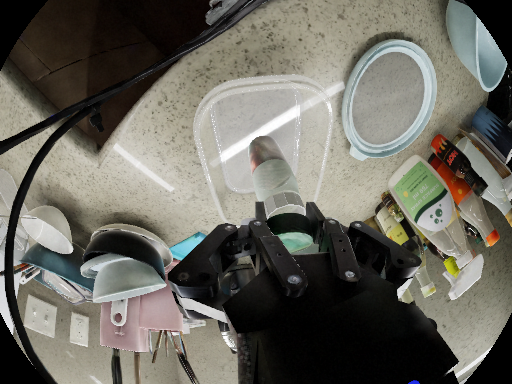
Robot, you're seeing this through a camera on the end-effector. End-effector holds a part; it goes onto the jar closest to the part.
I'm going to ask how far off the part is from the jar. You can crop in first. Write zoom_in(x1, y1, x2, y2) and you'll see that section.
zoom_in(240, 170, 340, 270)
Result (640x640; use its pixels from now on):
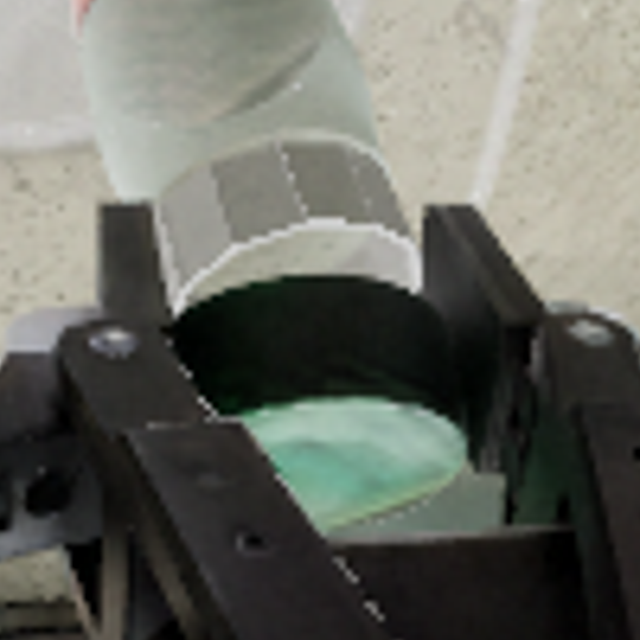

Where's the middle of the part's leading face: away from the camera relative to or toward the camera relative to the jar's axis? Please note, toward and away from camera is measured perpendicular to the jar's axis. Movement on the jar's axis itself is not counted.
away

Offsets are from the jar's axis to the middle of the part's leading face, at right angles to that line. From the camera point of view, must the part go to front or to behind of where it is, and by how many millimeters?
To front, 2.9 mm

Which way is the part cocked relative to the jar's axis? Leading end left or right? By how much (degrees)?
9 degrees right
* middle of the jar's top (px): (296, 307)
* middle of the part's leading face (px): (297, 359)
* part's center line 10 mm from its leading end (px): (304, 426)
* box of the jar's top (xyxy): [165, 219, 422, 381]
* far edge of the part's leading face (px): (319, 428)
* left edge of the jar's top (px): (168, 348)
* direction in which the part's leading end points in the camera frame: [-0.01, -0.76, 0.65]
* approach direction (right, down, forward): [-0.17, -0.72, 0.68]
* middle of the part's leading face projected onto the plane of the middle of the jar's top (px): (285, 323)
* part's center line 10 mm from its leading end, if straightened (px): (317, 423)
